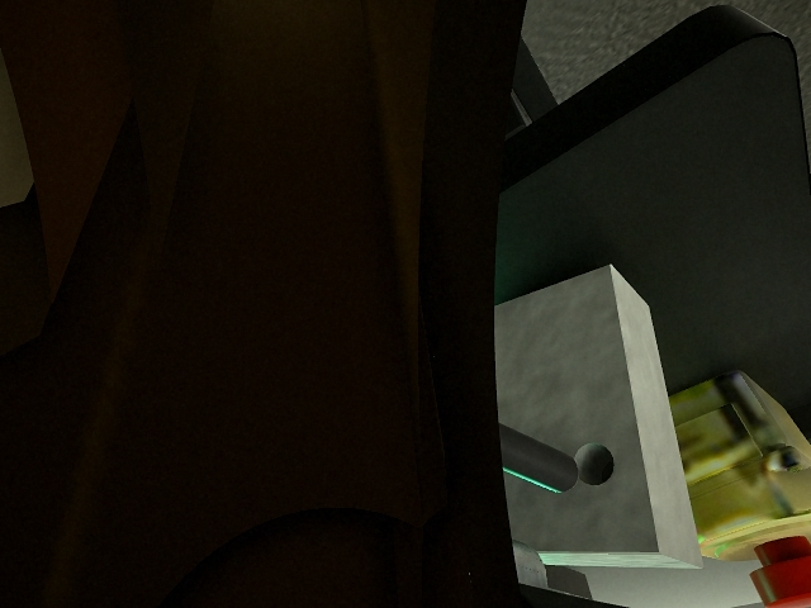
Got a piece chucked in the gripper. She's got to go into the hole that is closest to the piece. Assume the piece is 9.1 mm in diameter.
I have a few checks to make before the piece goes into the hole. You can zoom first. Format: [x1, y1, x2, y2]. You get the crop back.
[450, 370, 650, 570]
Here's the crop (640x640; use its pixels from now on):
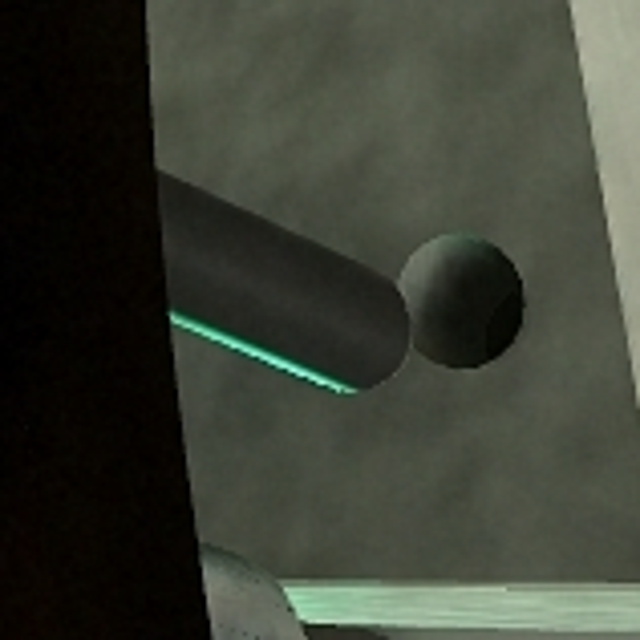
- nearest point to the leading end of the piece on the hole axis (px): (370, 254)
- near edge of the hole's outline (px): (520, 328)
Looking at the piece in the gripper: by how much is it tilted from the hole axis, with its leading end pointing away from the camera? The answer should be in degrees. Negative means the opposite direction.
-13
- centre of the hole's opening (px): (458, 300)
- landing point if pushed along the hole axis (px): (464, 377)
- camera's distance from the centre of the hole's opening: 14.4 cm
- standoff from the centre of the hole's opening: 15.0 mm
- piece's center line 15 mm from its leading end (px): (233, 275)
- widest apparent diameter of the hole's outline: 137 px
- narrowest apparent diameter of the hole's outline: 128 px
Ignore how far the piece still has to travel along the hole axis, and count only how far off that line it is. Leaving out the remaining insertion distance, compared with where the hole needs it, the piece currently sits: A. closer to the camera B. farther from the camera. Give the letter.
A
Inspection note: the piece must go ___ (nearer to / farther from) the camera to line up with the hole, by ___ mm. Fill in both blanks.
Farther from, 2.8 mm
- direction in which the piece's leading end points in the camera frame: [0.80, 0.43, 0.40]
